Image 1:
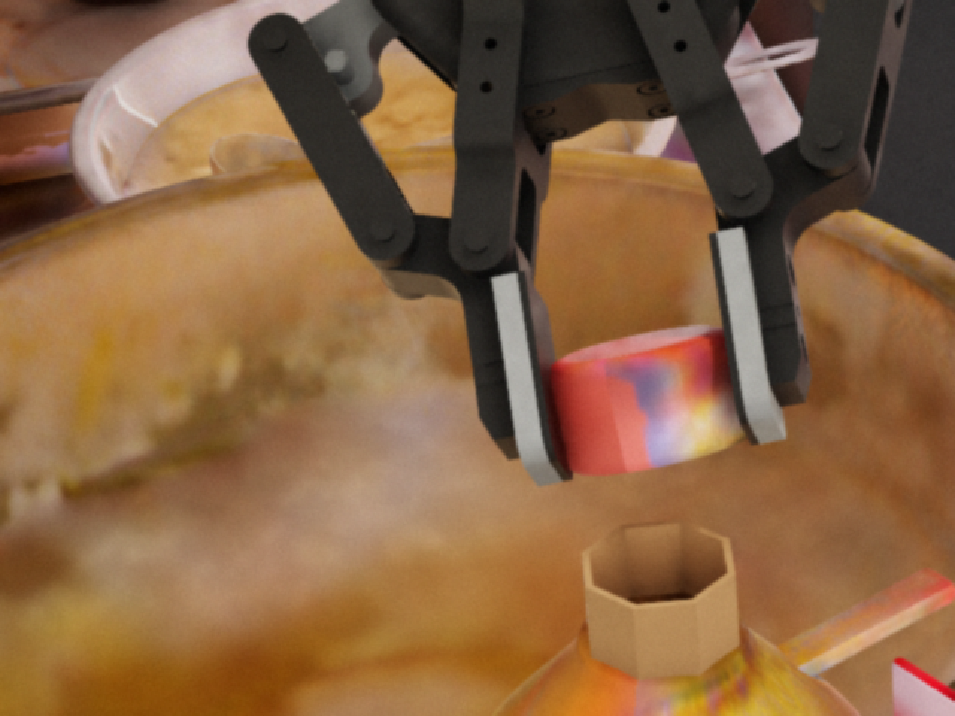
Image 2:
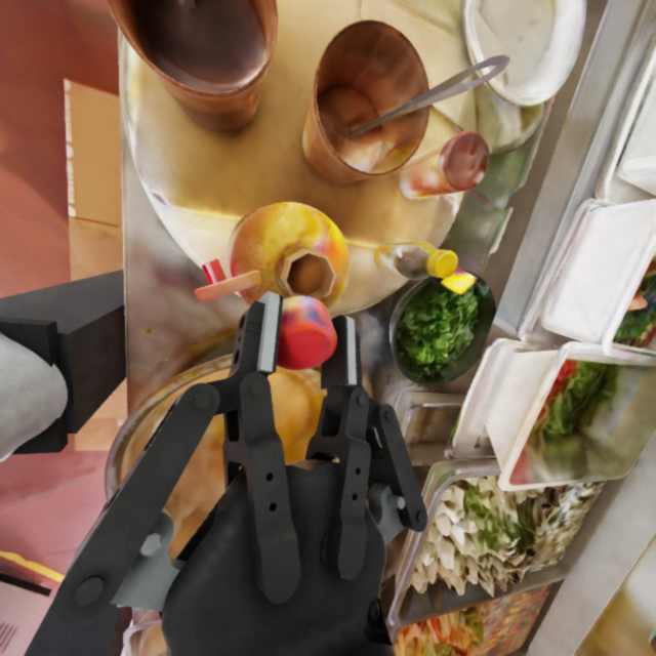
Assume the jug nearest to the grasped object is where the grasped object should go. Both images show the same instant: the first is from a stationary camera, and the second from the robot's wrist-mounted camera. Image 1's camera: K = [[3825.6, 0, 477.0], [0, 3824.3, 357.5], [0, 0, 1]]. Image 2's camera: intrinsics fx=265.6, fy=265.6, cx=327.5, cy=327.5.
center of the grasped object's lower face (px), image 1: x=660, y=454
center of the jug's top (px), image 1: x=657, y=562
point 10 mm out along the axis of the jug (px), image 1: x=654, y=518
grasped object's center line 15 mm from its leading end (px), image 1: x=644, y=378
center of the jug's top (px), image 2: x=310, y=278
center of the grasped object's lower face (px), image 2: x=296, y=320
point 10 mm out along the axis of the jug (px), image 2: x=315, y=280
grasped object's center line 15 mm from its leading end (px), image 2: x=301, y=340
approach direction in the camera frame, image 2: [-0.27, -0.30, 0.91]
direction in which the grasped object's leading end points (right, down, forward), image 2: [-0.24, -0.69, 0.68]
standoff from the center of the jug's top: 8.8 mm
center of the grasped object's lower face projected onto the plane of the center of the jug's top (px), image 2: x=294, y=316
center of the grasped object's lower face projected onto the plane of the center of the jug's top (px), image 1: x=663, y=491
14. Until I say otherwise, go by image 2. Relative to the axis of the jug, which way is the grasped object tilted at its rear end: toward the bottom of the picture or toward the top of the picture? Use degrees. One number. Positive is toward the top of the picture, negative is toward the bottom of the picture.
-26
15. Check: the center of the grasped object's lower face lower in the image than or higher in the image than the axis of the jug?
lower
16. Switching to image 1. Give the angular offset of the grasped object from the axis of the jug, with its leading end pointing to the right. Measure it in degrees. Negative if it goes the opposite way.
+9
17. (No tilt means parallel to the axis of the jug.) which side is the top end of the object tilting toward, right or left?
left
